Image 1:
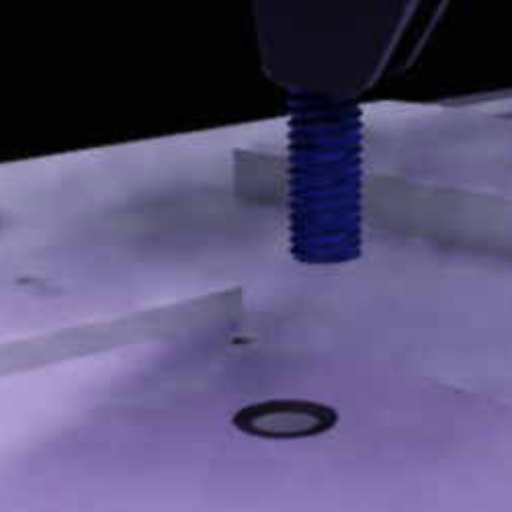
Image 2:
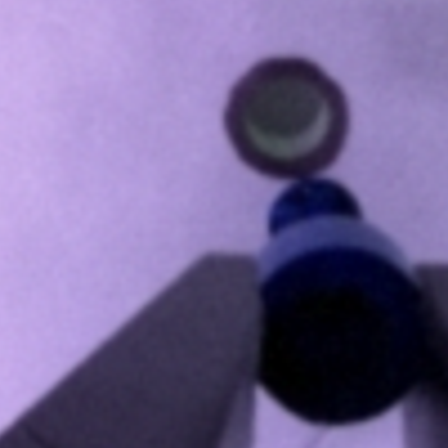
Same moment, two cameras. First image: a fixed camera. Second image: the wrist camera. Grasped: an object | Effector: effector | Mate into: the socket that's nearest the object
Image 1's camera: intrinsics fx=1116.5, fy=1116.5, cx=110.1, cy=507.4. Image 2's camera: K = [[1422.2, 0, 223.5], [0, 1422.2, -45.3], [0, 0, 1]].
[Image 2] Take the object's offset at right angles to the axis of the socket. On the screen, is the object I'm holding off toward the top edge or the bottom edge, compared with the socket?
bottom

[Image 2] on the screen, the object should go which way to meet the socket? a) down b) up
b

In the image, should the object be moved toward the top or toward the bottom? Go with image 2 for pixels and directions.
Top

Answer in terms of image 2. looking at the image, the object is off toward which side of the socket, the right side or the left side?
the right side
